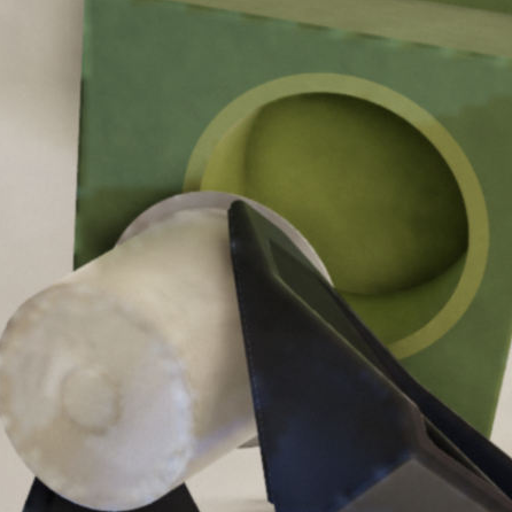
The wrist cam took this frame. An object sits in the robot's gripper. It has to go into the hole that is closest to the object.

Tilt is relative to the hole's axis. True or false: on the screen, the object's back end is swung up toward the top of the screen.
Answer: True

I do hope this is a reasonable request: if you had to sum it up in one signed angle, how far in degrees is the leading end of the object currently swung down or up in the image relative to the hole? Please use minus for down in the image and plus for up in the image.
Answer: -9°

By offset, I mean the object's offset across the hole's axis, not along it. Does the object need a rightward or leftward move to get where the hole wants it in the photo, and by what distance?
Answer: Rightward, 19.2 mm

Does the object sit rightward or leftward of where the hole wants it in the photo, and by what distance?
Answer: Leftward, 19.2 mm

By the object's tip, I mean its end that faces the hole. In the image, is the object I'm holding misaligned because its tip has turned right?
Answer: Yes

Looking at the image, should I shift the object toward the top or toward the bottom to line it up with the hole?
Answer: Shift it toward the top of the image.

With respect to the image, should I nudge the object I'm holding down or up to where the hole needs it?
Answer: up
